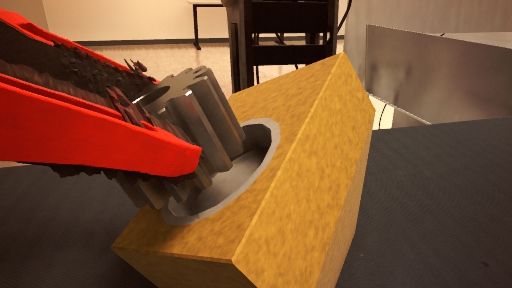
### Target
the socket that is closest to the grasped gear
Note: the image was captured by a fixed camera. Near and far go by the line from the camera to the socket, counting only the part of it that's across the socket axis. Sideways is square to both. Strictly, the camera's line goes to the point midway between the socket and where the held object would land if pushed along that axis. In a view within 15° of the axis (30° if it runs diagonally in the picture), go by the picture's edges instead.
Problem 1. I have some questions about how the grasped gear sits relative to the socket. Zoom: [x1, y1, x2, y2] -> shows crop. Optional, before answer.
[40, 8, 320, 288]
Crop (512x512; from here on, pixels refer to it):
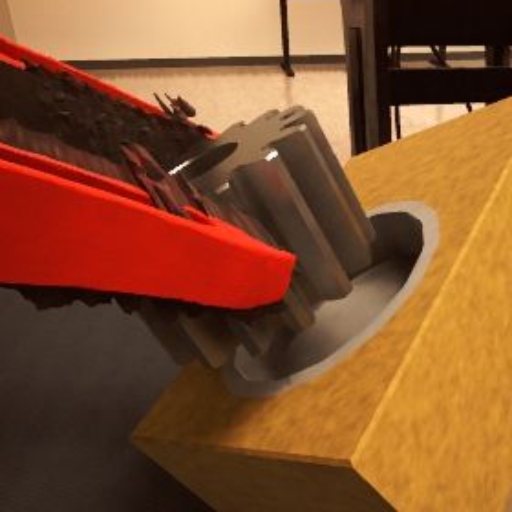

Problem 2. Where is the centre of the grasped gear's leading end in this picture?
(272, 287)

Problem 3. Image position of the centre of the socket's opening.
(326, 288)

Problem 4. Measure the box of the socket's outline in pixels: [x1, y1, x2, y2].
[235, 211, 423, 381]

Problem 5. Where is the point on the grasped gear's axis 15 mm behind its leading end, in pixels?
(229, 219)

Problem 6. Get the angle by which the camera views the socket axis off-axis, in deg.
66

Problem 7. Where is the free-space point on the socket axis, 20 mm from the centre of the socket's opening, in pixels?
(258, 210)

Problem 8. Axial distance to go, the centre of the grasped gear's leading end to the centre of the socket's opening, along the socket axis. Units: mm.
7.7 mm

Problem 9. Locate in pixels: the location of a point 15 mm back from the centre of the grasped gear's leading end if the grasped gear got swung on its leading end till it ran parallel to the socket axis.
(217, 226)

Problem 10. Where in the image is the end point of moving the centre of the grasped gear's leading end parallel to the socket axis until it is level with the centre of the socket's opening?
(298, 315)

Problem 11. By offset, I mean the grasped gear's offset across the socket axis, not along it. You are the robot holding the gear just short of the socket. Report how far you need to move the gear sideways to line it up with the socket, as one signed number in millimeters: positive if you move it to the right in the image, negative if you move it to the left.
+7.2 mm

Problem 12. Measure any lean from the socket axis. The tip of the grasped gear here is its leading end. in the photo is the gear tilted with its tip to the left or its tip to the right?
left

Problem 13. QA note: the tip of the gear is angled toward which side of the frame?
Left
